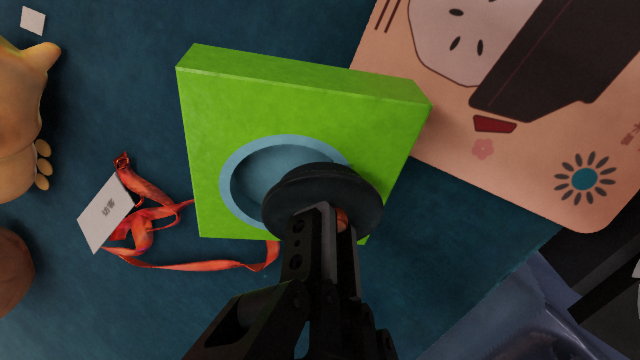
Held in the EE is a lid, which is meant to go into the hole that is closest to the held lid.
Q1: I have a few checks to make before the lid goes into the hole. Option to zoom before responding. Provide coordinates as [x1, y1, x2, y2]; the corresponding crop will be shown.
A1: [160, 50, 470, 360]
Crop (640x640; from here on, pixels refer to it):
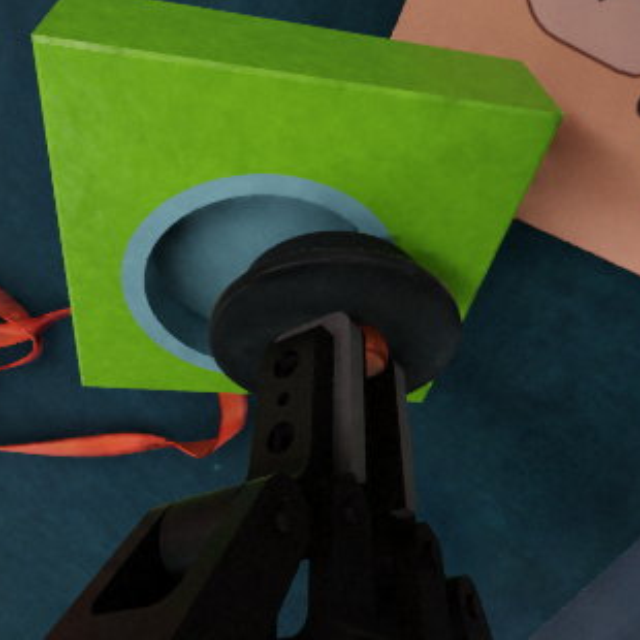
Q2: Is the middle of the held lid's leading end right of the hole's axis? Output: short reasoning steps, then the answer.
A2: Leading end at (333, 297), hole at (265, 291)
Gap along the axis ≈ 4.4 mm
Pushed straight in, it lands at (331, 286)
Its miss has a component of 66.7 px right
Scale that way ≈ 3.72 px/mm
Offset = 66.7 / 3.72 = 17.9 mm
Final answer: yes
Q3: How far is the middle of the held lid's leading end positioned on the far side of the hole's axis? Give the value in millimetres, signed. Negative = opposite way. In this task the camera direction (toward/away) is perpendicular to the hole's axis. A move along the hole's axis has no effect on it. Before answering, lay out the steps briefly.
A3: Leading end at (333, 297), hole at (265, 291)
Gap along the axis ≈ 4.4 mm
Pushed straight in, it lands at (331, 286)
Its miss has a component of 1.2 px toward the camera
Scale that way ≈ 2.67 px/mm
Offset = 1.2 / 2.67 = 0.4 mm
Final answer: -0.4
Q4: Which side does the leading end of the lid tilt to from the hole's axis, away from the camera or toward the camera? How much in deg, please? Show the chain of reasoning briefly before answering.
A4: If it were straight, the lid would be seen about 45° from end-on
It's seen about 49° from end-on
Its back end leans 49 - 45 = 4° away from the camera, so its leading end points toward the camera
Final answer: toward, 4 deg
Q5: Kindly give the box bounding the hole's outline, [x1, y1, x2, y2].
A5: [143, 194, 381, 365]
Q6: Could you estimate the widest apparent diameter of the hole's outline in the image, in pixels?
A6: 238 px
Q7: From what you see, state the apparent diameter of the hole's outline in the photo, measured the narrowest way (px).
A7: 170 px
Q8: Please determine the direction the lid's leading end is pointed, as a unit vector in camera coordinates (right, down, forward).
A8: [-0.03, -0.72, 0.69]
